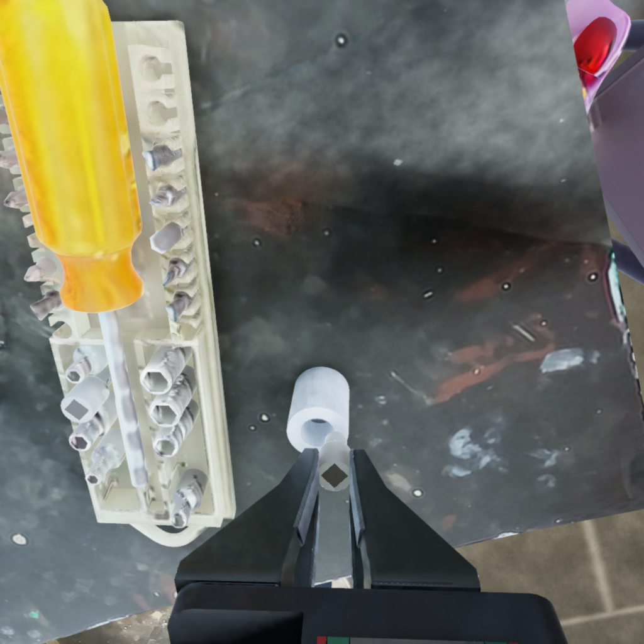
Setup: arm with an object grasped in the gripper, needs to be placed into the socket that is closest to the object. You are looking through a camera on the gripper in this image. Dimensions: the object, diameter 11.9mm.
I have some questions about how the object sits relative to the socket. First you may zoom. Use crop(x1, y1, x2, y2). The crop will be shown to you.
crop(250, 390, 390, 530)
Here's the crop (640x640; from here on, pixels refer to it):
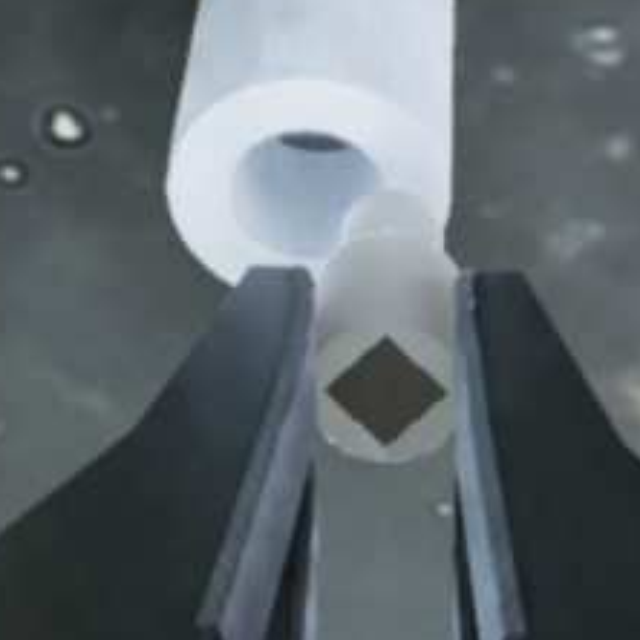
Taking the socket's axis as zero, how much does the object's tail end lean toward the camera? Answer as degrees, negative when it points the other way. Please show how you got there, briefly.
If it were straight, the object would be seen about 38° from end-on
It's seen about 26° from end-on
Its tail end leans 38 - 26 = 12° toward the camera, so its leading end points away from the camera
Answer: 12
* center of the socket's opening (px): (307, 195)
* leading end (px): (392, 233)
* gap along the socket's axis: 3.3 mm
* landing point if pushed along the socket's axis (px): (393, 208)
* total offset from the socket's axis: 7.3 mm
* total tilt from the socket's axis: 12 degrees
